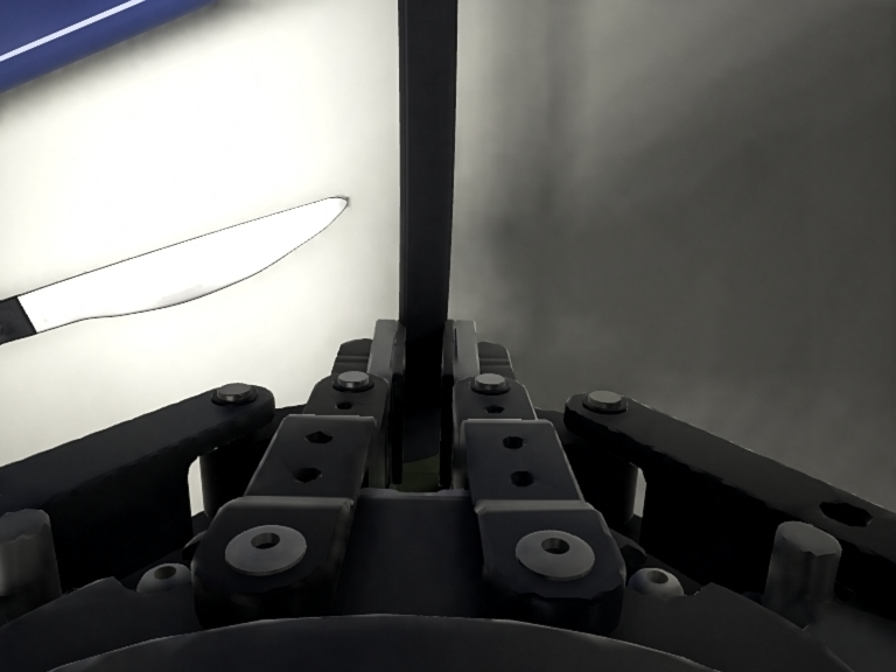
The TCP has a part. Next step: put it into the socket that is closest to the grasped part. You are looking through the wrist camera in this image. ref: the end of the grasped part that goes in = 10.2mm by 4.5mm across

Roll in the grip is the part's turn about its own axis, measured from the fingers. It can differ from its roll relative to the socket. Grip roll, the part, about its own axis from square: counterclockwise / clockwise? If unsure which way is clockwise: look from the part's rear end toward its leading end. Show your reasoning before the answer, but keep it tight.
Across its leading end, its midline runs from (398, 464) to (436, 455)
Square in the fingers, that would run from (396, 459) to (438, 460)
So it's rolled about 26° counterclockwise
Final answer: counterclockwise
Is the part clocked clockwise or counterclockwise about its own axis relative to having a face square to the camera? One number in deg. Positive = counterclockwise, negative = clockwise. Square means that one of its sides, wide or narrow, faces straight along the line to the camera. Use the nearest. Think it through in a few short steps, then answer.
Across its leading end, its midline runs from (398, 464) to (436, 455)
Square to the camera, that would run from (396, 459) to (438, 460)
So it's rolled about 25° counterclockwise
Final answer: 25
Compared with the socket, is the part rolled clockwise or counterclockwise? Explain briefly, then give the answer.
Across its leading end, its midline runs from (398, 464) to (436, 455)
Matched to the socket, that would run from (396, 459) to (438, 460)
So it's rolled about 25° counterclockwise
Final answer: counterclockwise
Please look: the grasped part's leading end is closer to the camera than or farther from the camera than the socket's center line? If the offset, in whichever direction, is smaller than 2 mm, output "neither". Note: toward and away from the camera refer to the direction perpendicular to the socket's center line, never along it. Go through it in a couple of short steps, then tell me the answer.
Leading end at (417, 459), socket at (426, 482)
Gap along the axis ≈ 1.6 mm
Pushed straight in, it lands at (417, 465)
Its miss has a component of 16.6 px farther from the camera
Scale that way ≈ 2.29 px/mm
Offset = 16.6 / 2.29 = 7.2 mm
Final answer: farther
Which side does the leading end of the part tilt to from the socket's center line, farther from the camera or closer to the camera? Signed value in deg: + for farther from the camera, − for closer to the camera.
1
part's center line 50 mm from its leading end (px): (420, 253)
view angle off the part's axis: 59 deg
